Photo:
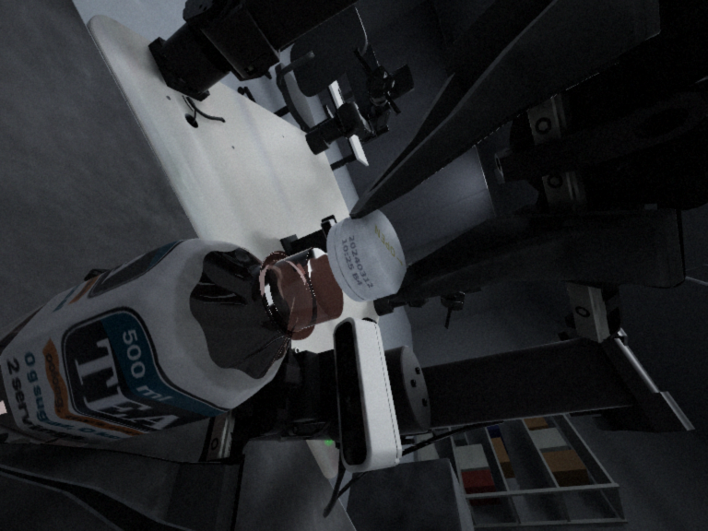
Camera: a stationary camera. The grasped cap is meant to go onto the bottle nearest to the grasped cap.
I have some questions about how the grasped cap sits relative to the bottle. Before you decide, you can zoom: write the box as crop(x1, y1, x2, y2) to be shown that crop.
crop(220, 180, 400, 360)
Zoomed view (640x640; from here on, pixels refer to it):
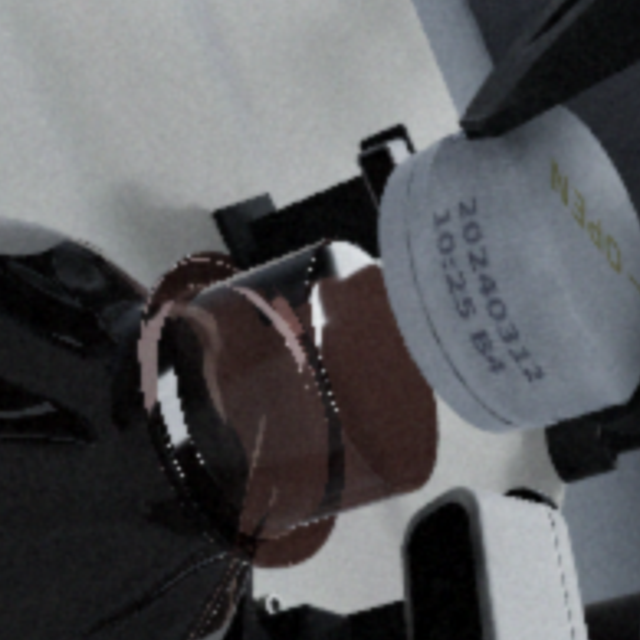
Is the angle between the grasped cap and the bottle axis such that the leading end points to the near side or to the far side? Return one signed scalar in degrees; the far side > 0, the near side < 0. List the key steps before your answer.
If it were straight, the grasped cap would be seen about 74° from end-on
It's seen about 62° from end-on
Its back end leans 74 - 62 = 12° to the near side, so its leading end points to the far side
So: 12
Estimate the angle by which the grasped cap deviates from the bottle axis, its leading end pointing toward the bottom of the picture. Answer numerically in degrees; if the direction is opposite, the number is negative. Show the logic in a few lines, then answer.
Leading end at [469, 291]
10 mm back along its center line: [555, 260]
If it were straight, that would be at [560, 258]
The difference has a component of 1.3 px toward the bottom of the picture
At about 10.15 px/mm, that's 1.3 / 10.15 = 0.1 mm
Its back end leans asin(0.1 / 10) = 1° that way, so its leading end points toward the top of the picture
So: -1
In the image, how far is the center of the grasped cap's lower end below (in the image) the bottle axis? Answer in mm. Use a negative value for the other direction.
-3.6
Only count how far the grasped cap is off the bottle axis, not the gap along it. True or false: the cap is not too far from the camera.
False
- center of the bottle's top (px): [381, 361]
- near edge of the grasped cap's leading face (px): [392, 314]
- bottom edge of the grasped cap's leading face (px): [517, 428]
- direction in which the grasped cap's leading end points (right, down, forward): [-0.84, 0.29, 0.47]
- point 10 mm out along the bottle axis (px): [480, 327]
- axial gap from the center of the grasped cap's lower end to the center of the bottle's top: 7.0 mm
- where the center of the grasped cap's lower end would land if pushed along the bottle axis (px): [408, 313]
